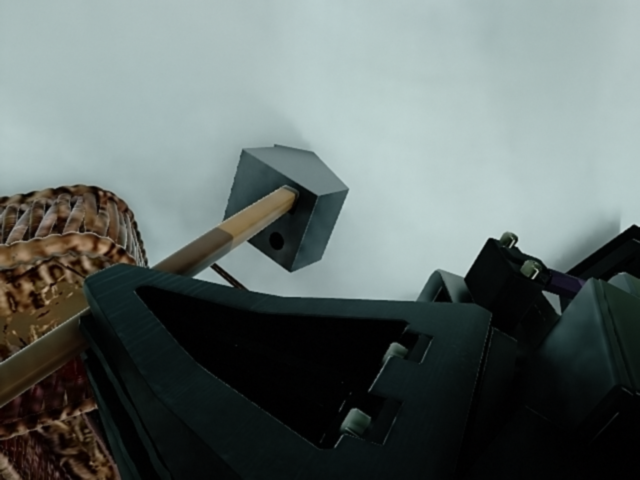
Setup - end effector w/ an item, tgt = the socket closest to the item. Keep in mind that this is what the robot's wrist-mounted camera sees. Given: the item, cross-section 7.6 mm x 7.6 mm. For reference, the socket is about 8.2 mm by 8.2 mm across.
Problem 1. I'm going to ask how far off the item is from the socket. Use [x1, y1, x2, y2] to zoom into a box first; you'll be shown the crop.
[240, 150, 340, 250]
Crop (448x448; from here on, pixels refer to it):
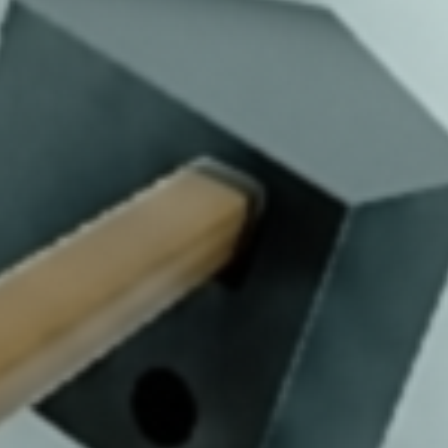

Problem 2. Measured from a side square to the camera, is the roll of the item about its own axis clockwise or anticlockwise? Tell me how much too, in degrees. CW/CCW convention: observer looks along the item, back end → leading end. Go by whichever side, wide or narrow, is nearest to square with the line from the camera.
anticlockwise, 34°

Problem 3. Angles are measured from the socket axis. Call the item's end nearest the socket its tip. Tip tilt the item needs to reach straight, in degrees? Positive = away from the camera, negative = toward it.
-13°

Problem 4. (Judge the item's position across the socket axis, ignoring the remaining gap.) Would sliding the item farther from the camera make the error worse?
No

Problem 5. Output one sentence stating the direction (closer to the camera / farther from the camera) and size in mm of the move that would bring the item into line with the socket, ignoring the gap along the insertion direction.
Move it 2 mm farther from the camera.

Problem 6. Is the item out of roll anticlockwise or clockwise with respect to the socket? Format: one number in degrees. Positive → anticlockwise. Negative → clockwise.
0

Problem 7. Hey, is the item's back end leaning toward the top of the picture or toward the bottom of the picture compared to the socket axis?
down

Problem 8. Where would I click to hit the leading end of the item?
(225,202)

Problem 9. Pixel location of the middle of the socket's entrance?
(221,238)

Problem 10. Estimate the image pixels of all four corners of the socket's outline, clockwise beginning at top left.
(202,180), (267,220), (240,296), (177,255)

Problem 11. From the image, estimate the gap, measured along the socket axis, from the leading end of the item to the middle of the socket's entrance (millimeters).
1 mm

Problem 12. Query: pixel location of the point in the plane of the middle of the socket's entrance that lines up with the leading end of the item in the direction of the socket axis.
(234,200)

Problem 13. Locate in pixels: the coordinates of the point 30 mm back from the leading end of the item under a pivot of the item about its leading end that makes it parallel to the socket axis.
(0,247)

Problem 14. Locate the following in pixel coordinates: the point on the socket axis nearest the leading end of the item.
(212,240)
